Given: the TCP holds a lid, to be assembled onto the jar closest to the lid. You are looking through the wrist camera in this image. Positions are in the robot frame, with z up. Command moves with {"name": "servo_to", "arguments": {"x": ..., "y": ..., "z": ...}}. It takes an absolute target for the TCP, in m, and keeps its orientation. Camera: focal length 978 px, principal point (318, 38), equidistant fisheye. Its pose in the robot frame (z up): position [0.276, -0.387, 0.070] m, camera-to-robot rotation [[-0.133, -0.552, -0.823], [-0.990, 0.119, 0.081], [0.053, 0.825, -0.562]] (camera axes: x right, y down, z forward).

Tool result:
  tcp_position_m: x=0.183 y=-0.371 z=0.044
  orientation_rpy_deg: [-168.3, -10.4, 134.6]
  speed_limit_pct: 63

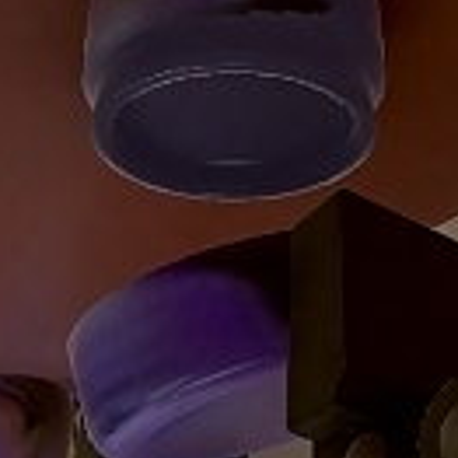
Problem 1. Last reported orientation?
[-168.3, -10.4, 134.6]

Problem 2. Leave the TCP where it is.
{"name": "servo_to", "arguments": {"x": 0.183, "y": -0.371, "z": 0.044}}

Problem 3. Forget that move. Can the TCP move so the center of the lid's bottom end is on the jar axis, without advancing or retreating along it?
{"name": "servo_to", "arguments": {"x": 0.183, "y": -0.371, "z": 0.044}}
